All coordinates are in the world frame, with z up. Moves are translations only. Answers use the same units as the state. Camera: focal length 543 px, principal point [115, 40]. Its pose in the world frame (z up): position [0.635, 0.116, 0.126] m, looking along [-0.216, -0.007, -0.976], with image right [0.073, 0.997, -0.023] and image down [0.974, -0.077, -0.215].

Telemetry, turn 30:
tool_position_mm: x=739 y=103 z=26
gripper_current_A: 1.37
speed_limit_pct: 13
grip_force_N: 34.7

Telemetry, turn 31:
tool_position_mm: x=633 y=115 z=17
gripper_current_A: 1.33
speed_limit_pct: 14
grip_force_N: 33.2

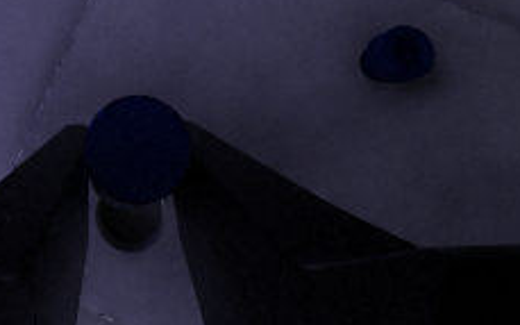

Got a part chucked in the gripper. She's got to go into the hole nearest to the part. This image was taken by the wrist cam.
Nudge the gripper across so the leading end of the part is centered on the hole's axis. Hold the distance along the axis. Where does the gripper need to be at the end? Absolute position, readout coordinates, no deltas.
x=643 y=116 z=17
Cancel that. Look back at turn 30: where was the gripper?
x=739 y=103 z=26
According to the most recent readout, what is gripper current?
1.33 A
